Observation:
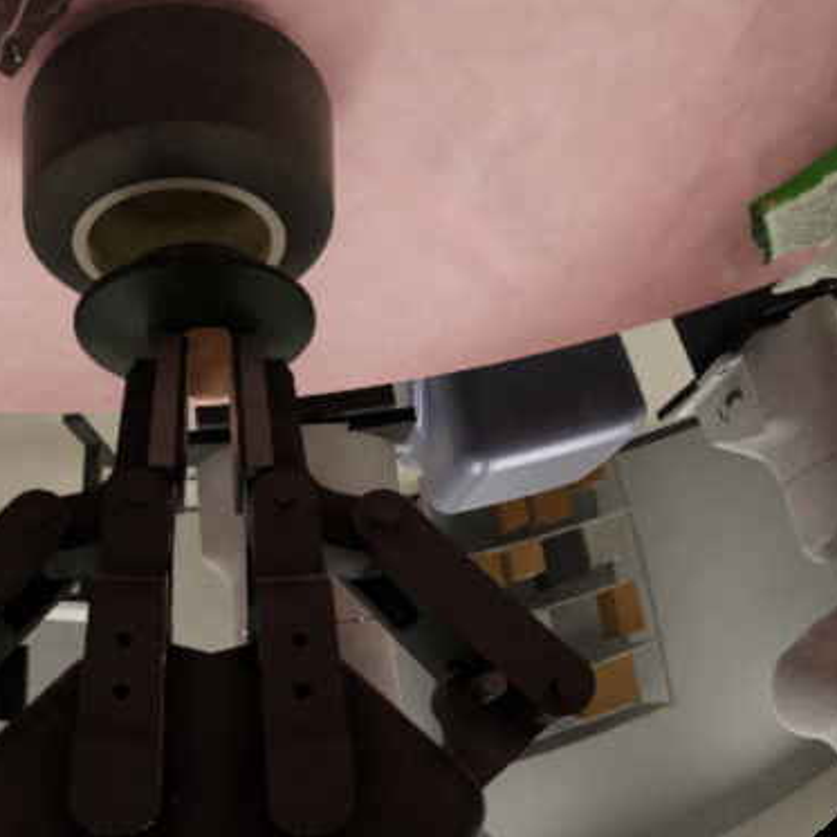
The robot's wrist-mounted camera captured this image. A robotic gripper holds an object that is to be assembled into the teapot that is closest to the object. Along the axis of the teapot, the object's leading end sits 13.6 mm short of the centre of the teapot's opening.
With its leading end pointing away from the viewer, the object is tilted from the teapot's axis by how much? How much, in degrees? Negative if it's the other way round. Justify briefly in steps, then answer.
If it were straight, the object would be seen about 58° from end-on
It's seen about 53° from end-on
Its rear end leans 58 - 53 = 5° toward the viewer, so its leading end points away from the viewer
Answer: 5
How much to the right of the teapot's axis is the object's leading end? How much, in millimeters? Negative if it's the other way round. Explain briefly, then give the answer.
Leading end at [194, 293], teapot at [179, 250]
Gap along the axis ≈ 13.6 mm
Pushed straight in, it lands at [192, 251]
Its miss has a component of 13.6 px to the right
Scale that way ≈ 3.68 px/mm
Offset = 13.6 / 3.68 = 3.7 mm
Answer: 3.7
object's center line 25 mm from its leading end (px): [195, 377]
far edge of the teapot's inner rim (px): [181, 298]
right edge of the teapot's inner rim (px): [272, 247]
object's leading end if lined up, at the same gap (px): [179, 292]
